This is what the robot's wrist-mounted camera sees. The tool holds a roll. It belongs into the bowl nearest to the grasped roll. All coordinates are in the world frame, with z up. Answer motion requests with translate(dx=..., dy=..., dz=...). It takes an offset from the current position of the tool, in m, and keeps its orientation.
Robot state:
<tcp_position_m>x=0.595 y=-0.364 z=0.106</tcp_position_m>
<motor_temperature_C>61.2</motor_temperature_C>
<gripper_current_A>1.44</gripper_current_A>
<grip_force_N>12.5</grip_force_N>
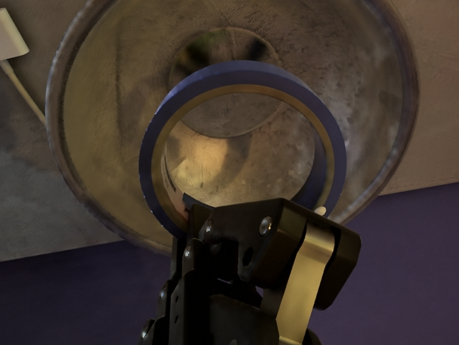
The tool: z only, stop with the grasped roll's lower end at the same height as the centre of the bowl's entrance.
translate(dx=0.000, dy=0.000, dz=-0.014)
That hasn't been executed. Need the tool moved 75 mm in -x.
translate(dx=-0.075, dy=0.000, dz=0.000)
